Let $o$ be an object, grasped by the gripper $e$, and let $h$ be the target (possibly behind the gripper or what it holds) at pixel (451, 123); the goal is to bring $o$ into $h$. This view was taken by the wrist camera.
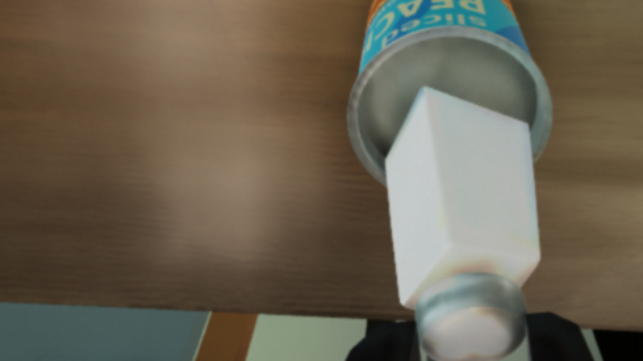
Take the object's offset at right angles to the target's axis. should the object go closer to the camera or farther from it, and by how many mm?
closer to the camera, 3.8 mm

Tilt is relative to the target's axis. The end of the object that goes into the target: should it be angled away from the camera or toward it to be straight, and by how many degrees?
Away from the camera, 7.0°

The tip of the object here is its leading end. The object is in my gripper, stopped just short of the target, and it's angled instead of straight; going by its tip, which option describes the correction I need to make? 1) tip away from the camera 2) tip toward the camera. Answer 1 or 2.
1

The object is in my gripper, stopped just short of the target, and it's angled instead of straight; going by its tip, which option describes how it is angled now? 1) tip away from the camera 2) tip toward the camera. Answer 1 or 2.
2
